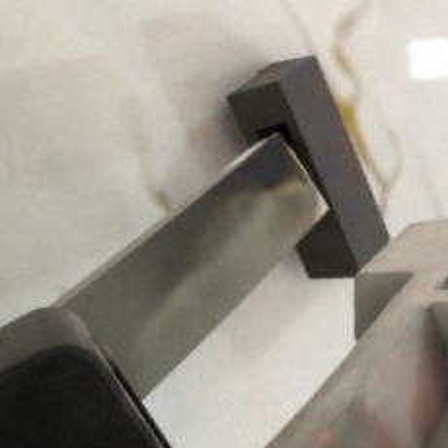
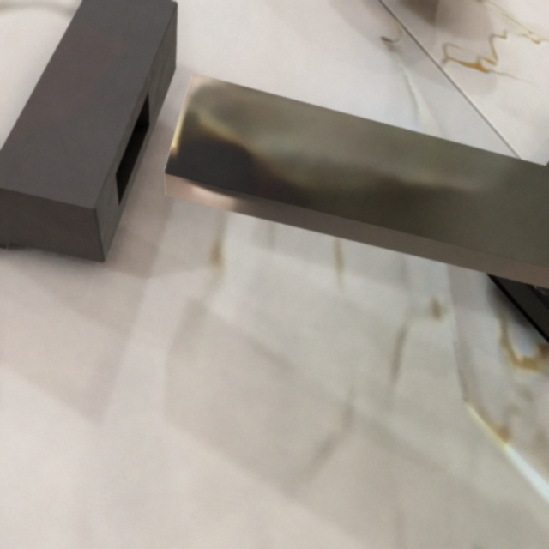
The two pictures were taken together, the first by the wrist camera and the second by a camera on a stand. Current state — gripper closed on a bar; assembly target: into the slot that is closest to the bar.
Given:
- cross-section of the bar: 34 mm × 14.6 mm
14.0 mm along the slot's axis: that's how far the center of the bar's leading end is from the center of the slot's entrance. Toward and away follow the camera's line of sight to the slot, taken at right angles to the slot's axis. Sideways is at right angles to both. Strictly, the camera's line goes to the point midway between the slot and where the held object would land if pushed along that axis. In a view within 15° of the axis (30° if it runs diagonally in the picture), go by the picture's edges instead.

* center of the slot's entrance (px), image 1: [287, 165]
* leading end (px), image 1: [292, 175]
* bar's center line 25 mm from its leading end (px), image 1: [254, 210]
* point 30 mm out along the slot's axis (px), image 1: [245, 203]
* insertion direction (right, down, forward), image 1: [0.57, -0.36, 0.74]
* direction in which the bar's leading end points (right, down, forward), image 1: [0.58, -0.37, 0.72]
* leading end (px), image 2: [178, 134]
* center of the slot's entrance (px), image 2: [133, 147]
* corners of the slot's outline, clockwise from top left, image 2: [148, 90], [149, 125], [118, 206], [115, 174]
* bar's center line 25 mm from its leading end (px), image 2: [260, 155]
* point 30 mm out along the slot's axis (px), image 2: [227, 170]
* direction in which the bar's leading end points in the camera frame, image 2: [-0.97, -0.23, -0.09]
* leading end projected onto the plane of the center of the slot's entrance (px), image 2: [131, 122]
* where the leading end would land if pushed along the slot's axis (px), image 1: [310, 158]
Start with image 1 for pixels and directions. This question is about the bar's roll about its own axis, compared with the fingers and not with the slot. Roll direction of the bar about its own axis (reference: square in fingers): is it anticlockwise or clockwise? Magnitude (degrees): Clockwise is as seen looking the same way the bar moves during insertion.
10° anticlockwise
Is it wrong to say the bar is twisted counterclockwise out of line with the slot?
No
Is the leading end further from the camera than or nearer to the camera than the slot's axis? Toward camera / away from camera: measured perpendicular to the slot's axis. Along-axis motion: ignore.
nearer
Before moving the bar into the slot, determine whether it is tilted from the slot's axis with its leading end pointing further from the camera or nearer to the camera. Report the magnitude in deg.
1° nearer
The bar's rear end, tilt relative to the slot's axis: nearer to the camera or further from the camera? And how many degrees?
1° further
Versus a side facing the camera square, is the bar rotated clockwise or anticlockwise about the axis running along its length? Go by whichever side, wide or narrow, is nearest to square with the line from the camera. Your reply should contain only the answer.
clockwise
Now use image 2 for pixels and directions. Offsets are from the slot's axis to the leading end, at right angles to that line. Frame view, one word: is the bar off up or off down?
up
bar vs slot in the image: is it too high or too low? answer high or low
high
